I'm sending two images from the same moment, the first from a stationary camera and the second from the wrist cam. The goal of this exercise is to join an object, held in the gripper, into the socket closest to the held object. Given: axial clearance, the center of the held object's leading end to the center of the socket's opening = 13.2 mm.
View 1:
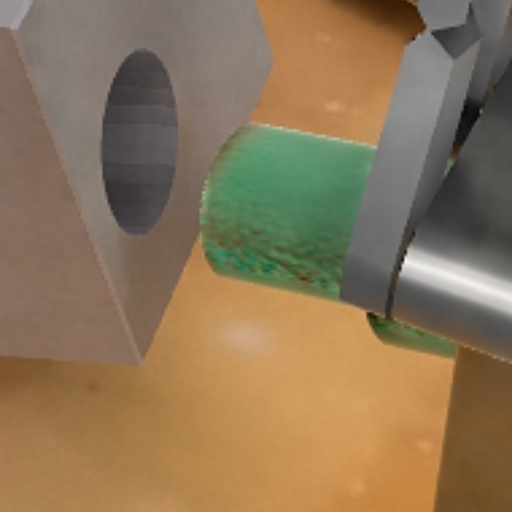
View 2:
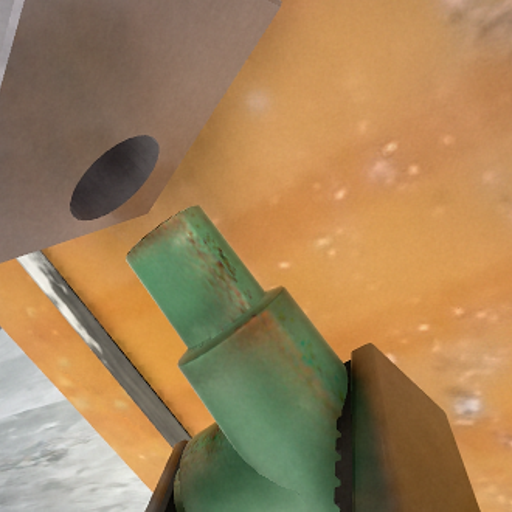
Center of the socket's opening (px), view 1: [140, 142]
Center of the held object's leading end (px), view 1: [237, 200]
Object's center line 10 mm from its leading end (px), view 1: [308, 214]
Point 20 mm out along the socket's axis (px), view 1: [290, 150]
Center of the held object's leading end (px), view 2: [162, 231]
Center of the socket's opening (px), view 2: [116, 180]
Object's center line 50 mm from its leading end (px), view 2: [310, 432]
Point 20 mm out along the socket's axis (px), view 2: [180, 247]
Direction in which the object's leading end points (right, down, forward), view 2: [-0.59, -0.79, 0.16]
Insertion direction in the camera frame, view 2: [-0.66, -0.70, 0.27]
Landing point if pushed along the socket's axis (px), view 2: [124, 191]
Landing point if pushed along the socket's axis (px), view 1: [140, 194]
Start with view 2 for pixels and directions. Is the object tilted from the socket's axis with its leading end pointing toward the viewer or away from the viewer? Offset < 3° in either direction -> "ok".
Toward
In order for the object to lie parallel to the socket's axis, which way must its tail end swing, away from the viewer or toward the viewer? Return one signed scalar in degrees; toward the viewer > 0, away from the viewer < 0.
+6
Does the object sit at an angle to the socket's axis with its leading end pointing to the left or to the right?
Right
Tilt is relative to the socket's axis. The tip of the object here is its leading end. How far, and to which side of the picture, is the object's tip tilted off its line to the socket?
6° to the right
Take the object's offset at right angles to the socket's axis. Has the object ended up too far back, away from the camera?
Yes
